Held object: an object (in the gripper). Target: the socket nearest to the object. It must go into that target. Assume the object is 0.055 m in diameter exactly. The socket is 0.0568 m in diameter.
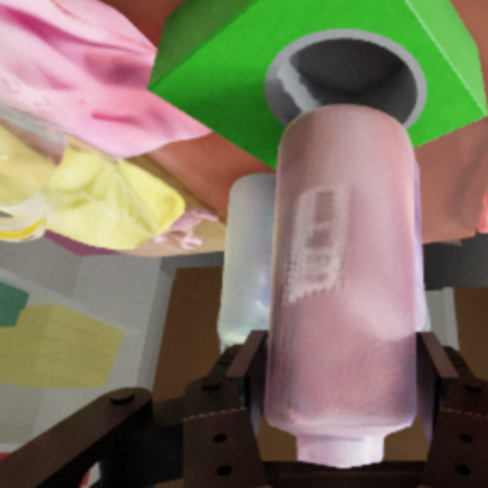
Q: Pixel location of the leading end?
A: [346, 146]
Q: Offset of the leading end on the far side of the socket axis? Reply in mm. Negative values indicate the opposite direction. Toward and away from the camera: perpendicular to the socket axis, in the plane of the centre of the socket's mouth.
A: 13.4
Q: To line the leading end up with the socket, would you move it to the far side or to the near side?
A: Near side
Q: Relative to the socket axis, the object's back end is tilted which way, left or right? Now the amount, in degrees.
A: 0°
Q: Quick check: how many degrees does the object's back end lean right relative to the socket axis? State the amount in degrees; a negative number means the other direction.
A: 0
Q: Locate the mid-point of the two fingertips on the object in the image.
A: [342, 362]
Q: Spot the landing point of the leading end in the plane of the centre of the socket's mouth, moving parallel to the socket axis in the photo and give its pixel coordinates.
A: [346, 121]
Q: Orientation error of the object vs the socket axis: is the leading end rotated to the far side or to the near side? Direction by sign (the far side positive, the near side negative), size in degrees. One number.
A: -1
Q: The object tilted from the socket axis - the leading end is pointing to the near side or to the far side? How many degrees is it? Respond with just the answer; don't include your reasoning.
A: 1° to the near side
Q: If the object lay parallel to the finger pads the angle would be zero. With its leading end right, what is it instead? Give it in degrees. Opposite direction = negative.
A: 0
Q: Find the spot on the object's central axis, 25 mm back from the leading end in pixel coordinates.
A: [345, 198]
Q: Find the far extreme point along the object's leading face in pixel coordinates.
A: [346, 180]
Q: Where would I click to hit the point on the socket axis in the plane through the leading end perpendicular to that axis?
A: [345, 124]
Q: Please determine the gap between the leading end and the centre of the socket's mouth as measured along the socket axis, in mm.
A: 13.0
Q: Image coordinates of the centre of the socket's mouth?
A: [346, 98]
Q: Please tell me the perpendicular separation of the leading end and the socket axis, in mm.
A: 13.4
